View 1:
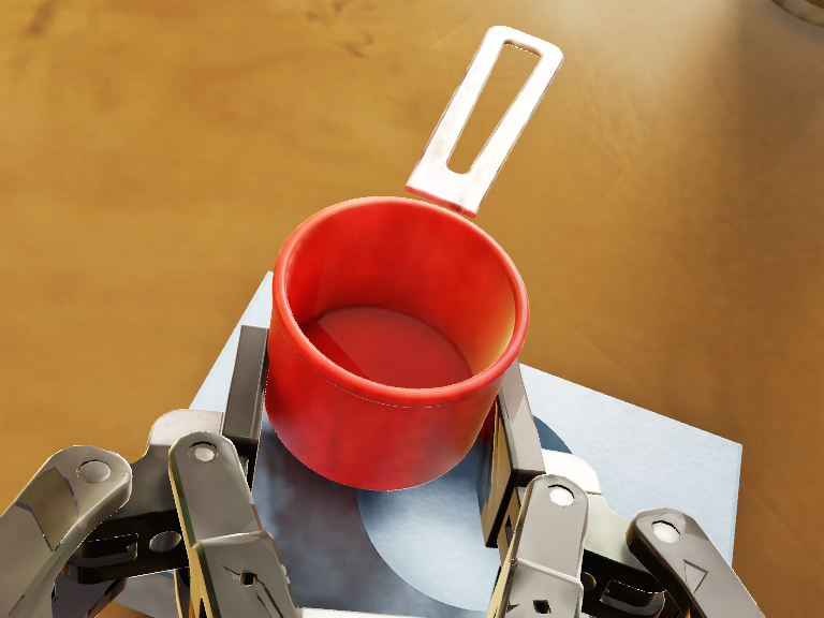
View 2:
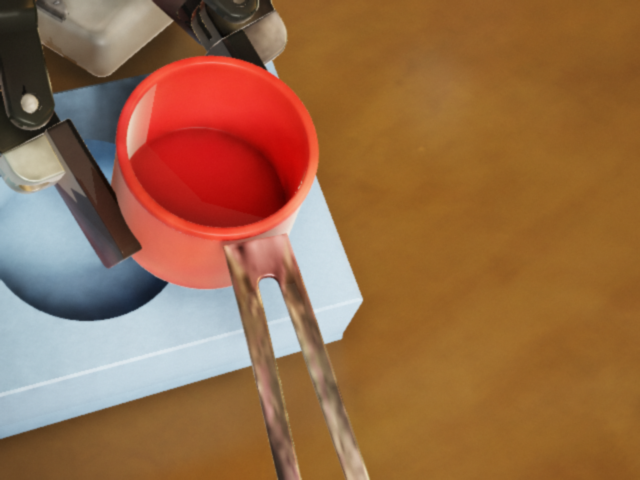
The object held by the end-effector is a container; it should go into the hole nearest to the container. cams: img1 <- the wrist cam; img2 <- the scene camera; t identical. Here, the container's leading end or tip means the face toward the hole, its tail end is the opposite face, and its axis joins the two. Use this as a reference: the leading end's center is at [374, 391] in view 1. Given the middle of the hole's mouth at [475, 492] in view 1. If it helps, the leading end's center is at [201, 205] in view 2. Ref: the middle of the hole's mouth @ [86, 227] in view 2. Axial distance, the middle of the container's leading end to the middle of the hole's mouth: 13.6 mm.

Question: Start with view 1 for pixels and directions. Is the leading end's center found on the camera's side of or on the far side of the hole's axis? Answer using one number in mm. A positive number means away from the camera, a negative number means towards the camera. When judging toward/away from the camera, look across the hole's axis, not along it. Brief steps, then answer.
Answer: View 1: leading end at [374, 391], hole at [475, 492]
View 2: leading end at [201, 205], hole at [86, 227]
Let g be the gap along the axis, d the offset away from view 1's camera, and s the offset to the right in view 1
s ≈ -29.3 mm
In view 1 it looks 9.3 mm out along the axis: 0.51 g + 0.85 d + 0.12 s = 9.3
In view 2 it looks 9.8 mm out along the axis: 0.42 g - 0.84 d - 0.34 s = 9.8
Solving: g = 13.5 mm, d = 7.0 mm
Answer: 7.0
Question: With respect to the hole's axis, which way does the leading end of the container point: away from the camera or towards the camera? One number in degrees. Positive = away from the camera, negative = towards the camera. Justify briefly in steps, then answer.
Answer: If it were straight, the container would be seen about 34° from end-on
It's seen about 34° from end-on
Its tail end leans 34 - 34 = 0°
Answer: 0
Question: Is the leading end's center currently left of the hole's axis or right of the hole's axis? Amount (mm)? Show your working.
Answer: Leading end at [374, 391], hole at [475, 492]
Gap along the axis ≈ 13.6 mm
Pushed straight in, it lands at [365, 423]
Its miss has a component of 127.4 px left
Scale that way ≈ 4.36 px/mm
Offset = 127.4 / 4.36 = 29.2 mm
Answer: 29.2 mm left
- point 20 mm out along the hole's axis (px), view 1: [497, 449]
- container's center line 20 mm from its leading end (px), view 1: [389, 338]
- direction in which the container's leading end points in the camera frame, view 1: [-0.19, 0.61, 0.77]
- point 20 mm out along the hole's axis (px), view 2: [90, 195]
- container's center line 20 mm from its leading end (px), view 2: [210, 172]
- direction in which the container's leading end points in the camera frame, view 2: [-0.19, 0.40, 0.90]
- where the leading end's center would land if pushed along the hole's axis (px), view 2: [195, 226]
